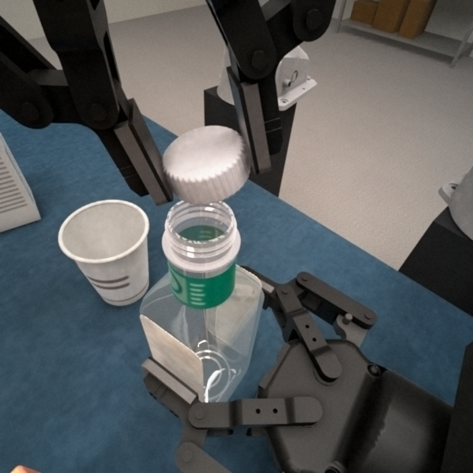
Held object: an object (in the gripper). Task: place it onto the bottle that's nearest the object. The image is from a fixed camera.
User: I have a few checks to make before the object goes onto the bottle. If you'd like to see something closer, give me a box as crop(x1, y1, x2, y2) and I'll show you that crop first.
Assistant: crop(130, 110, 300, 280)
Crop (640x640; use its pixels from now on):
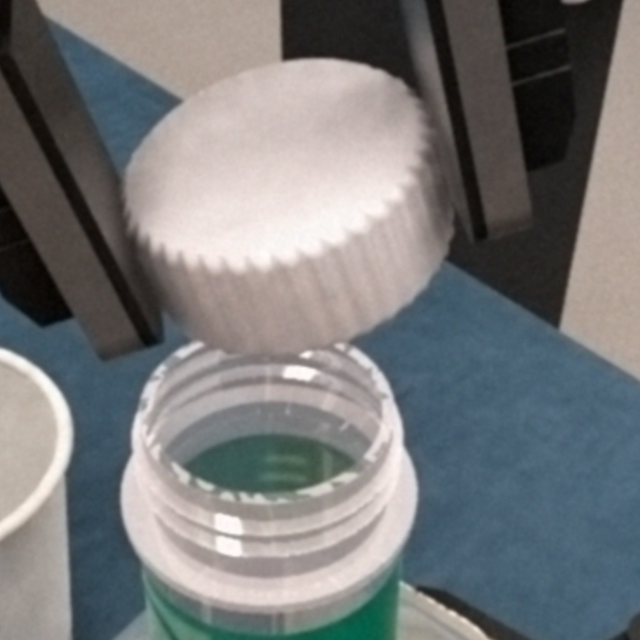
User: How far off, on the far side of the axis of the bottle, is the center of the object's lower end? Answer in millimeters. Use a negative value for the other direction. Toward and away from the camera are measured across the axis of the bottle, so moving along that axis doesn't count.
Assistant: +14.1
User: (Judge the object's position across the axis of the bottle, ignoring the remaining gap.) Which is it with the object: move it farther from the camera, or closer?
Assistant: Move it closer to the camera, 14.1 mm.
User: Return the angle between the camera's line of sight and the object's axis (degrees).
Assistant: 51°
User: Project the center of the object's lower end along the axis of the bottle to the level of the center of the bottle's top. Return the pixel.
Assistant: (303, 328)
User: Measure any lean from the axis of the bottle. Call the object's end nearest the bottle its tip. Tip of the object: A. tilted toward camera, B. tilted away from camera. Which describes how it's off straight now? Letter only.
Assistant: B
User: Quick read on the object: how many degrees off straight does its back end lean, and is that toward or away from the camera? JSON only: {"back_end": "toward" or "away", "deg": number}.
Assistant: {"back_end": "toward", "deg": 4}
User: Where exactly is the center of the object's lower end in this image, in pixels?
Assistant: (303, 245)
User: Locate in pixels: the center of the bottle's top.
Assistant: (267, 407)
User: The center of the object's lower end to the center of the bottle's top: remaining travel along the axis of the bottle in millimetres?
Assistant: 13.1 mm
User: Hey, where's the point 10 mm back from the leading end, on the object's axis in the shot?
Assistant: (280, 179)
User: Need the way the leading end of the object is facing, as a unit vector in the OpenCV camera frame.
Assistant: [0.20, 0.60, 0.78]
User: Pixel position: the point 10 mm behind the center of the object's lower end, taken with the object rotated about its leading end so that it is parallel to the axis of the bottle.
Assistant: (302, 173)
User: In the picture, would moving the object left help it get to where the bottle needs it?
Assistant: Yes
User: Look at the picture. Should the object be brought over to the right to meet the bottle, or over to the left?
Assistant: left
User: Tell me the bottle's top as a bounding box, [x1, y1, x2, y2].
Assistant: [139, 324, 394, 503]
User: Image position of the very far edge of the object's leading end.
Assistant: (297, 150)
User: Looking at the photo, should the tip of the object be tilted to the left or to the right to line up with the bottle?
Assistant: To the left.
